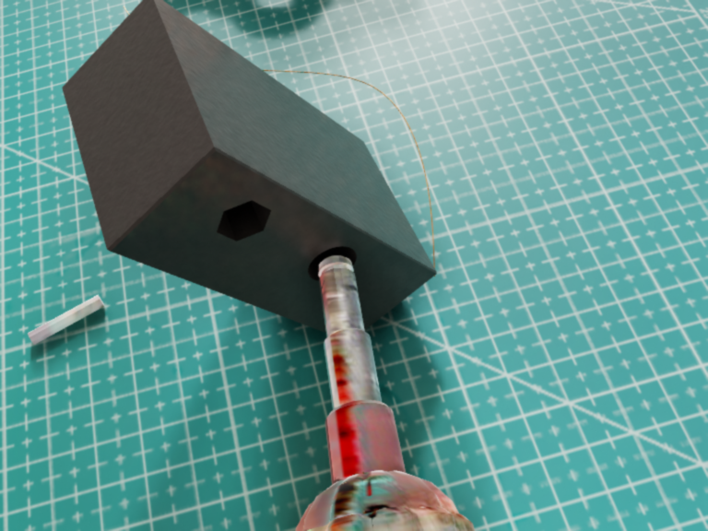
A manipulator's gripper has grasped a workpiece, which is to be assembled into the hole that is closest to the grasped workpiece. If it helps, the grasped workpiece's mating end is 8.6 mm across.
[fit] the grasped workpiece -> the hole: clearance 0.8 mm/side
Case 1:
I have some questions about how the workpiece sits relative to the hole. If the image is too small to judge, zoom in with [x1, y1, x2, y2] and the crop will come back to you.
[300, 180, 540, 420]
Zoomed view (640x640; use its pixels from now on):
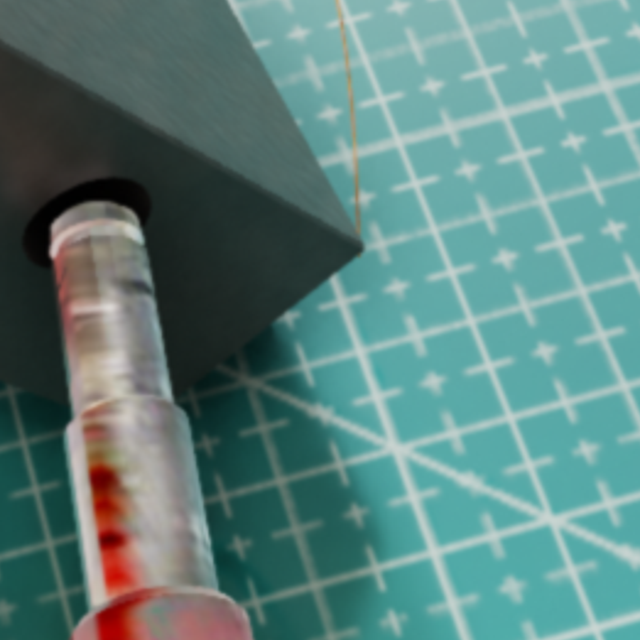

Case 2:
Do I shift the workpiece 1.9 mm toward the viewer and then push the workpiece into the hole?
No. That move goes the wrong way. Swing the workpiece's tail end 13.3 degrees to the right, pivoting on its leading end. Shift the workpiece 1.9 mm away from the viewer. Then push it straight in.
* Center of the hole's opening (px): x=87, y=224
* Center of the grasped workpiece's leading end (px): x=93, y=222
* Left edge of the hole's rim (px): x=24, y=254
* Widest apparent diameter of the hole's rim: 138 px
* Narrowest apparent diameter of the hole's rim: 78 px
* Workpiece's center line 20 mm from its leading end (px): x=131, y=461
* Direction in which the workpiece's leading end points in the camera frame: [-0.14, -0.81, 0.57]
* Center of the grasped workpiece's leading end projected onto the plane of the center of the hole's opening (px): x=86, y=208
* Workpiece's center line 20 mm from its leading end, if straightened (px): x=197, y=442
